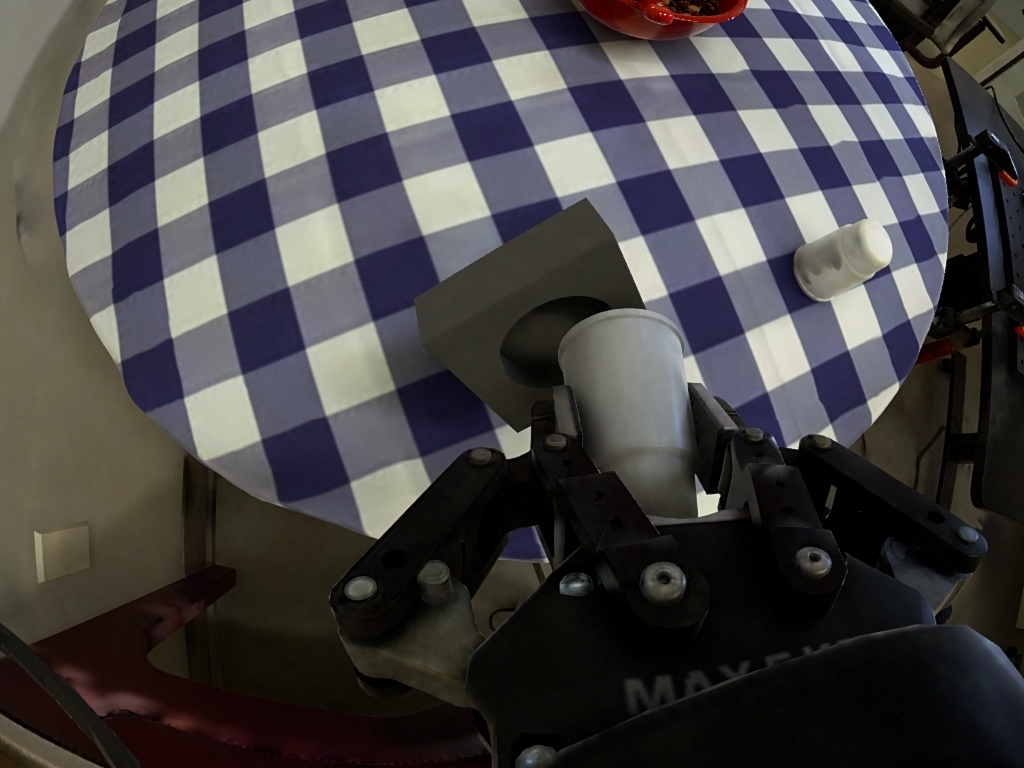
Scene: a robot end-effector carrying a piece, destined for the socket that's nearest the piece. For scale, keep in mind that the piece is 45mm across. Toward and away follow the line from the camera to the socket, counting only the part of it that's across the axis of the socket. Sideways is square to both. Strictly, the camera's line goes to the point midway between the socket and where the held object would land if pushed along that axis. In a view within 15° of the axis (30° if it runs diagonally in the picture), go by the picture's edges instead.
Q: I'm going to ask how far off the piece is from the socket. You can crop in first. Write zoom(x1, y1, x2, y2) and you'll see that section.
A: zoom(360, 180, 730, 550)
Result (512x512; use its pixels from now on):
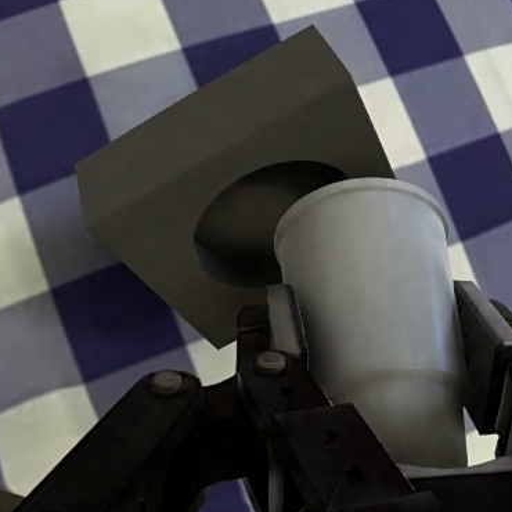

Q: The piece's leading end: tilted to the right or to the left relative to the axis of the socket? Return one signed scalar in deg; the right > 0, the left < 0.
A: 16

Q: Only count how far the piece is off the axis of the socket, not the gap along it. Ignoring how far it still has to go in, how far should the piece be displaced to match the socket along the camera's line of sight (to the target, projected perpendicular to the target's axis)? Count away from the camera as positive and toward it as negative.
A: +1.3 mm

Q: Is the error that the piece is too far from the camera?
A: No

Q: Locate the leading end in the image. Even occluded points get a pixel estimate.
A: (361, 236)

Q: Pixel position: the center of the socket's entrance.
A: (278, 229)

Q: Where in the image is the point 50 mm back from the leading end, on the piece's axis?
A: (384, 416)

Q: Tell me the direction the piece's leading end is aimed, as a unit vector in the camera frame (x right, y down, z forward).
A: [0.01, -0.82, 0.57]

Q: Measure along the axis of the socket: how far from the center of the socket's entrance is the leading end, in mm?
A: 15.9 mm

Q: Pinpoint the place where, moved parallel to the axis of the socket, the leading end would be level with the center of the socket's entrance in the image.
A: (338, 195)

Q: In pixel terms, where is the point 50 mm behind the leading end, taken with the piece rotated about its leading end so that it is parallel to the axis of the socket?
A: (444, 398)
